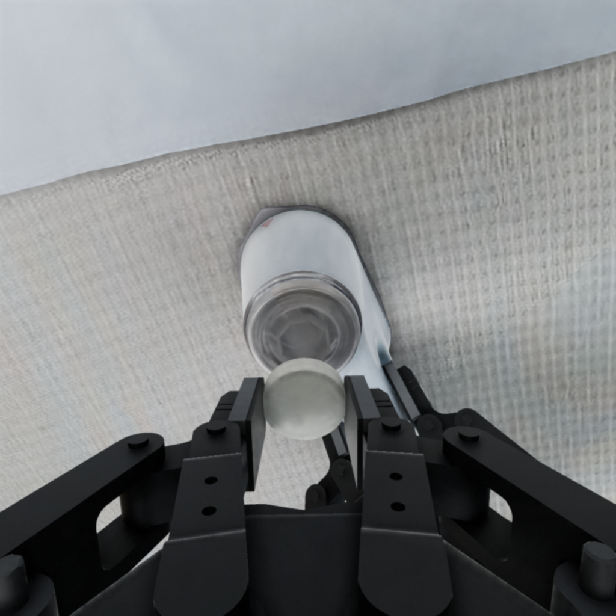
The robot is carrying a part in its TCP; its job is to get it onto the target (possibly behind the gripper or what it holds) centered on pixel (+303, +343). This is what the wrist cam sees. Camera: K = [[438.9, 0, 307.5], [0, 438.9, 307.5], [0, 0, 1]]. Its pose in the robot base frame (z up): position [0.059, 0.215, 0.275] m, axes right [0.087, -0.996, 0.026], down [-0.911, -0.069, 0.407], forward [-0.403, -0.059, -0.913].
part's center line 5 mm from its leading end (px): (304, 401)
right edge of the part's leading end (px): (345, 392)
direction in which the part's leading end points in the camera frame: [-0.02, -0.40, 0.92]
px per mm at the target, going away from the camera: 2.0
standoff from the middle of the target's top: 34.8 mm
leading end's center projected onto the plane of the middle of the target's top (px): (302, 347)
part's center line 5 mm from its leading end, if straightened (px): (304, 401)
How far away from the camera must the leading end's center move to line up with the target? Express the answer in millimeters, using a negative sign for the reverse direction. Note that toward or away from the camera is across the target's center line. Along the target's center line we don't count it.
-1.7
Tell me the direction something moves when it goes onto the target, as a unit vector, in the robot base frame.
[0.00, 0.00, -1.00]
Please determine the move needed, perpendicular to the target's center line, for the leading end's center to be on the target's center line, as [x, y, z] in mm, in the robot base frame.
[1.7, -0.1, 0.0]
